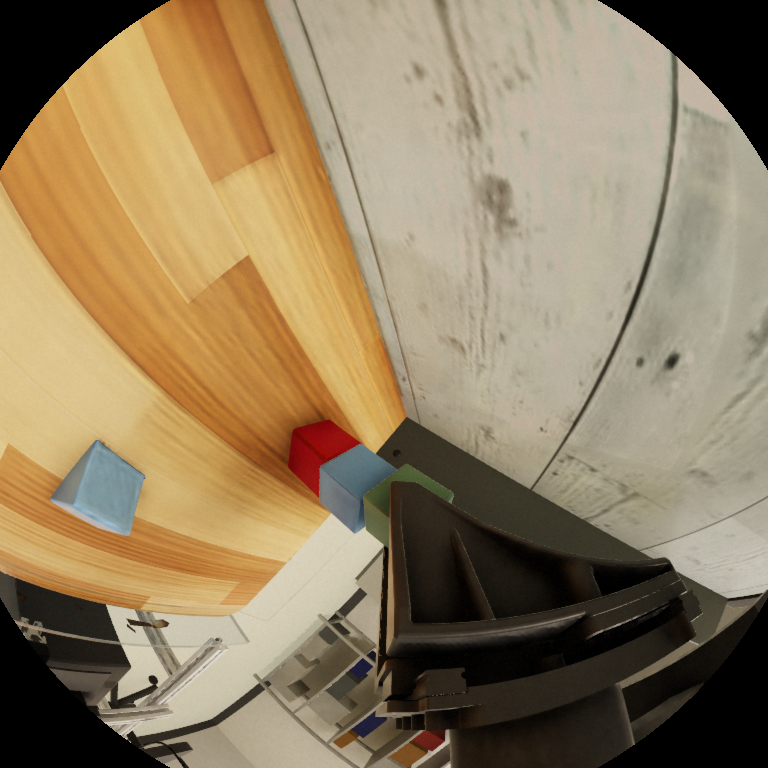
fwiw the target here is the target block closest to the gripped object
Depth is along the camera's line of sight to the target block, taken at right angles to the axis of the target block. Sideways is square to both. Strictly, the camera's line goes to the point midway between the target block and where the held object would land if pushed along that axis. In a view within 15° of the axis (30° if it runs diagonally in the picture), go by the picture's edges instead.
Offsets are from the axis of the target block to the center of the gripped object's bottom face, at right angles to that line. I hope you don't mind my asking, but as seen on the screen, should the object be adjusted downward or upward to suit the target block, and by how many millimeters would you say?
Downward, 5.0 mm
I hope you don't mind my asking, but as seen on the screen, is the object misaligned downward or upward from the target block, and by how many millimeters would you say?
Upward, 5.0 mm
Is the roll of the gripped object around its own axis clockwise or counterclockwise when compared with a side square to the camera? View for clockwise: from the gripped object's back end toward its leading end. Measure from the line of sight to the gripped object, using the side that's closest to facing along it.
clockwise
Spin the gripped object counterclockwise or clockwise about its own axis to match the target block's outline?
clockwise
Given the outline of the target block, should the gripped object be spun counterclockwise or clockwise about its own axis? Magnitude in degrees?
clockwise, 7.4°
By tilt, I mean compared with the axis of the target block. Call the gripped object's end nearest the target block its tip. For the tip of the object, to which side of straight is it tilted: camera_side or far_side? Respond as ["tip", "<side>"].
["tip", "far_side"]
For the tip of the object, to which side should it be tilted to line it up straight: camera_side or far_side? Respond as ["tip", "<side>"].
["tip", "camera_side"]
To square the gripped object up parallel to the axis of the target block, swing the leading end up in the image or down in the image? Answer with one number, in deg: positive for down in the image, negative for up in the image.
-0.3
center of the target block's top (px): [378, 504]
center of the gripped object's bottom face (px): [385, 497]
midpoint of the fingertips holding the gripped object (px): [401, 504]
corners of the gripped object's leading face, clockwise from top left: [362, 495], [406, 461], [403, 498], [364, 530]
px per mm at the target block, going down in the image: 2.0
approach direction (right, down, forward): [-0.74, -0.42, 0.53]
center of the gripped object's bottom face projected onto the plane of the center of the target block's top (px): [382, 495]
